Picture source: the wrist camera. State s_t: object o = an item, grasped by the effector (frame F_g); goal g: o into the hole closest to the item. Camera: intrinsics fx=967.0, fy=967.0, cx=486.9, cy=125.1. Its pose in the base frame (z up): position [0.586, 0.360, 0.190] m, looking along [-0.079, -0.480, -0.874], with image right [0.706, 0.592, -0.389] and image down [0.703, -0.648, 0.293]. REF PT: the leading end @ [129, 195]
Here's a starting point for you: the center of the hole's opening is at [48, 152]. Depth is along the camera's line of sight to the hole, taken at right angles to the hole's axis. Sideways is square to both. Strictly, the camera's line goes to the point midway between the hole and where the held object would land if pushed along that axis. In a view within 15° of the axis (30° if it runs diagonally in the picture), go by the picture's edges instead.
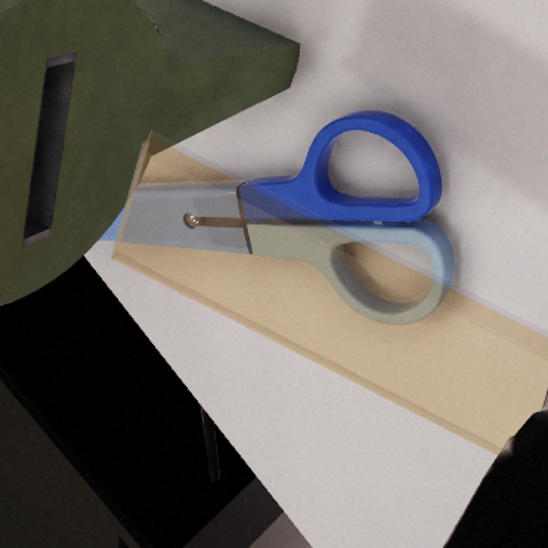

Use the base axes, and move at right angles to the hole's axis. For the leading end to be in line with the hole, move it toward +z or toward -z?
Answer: +z

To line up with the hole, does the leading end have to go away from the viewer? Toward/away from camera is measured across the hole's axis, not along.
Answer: no

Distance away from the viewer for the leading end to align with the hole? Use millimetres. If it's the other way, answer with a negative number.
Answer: -13

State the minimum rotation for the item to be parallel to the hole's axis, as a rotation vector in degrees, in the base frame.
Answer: [4, -10, 8]

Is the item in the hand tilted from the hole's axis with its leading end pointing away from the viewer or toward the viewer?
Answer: toward

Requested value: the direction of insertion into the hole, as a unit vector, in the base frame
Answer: [-0.92, -0.40, 0.00]

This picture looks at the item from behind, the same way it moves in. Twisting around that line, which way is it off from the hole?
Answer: Counterclockwise.

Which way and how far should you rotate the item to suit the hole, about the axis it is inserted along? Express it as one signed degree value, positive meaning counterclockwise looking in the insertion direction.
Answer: -4°

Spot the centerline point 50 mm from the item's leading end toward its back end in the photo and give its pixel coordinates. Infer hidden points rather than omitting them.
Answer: [377, 321]

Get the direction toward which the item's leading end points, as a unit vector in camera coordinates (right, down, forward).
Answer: [-0.89, -0.45, 0.04]

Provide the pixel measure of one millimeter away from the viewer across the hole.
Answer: 3.7

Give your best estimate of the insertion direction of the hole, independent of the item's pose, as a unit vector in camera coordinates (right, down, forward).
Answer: [-0.88, -0.39, 0.26]

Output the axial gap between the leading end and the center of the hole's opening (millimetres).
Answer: 9 mm

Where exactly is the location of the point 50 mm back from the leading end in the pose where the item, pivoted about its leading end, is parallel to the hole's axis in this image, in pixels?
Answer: [365, 318]

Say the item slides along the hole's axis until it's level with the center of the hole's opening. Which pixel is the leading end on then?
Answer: [89, 175]

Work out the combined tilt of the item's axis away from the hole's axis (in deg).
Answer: 13°
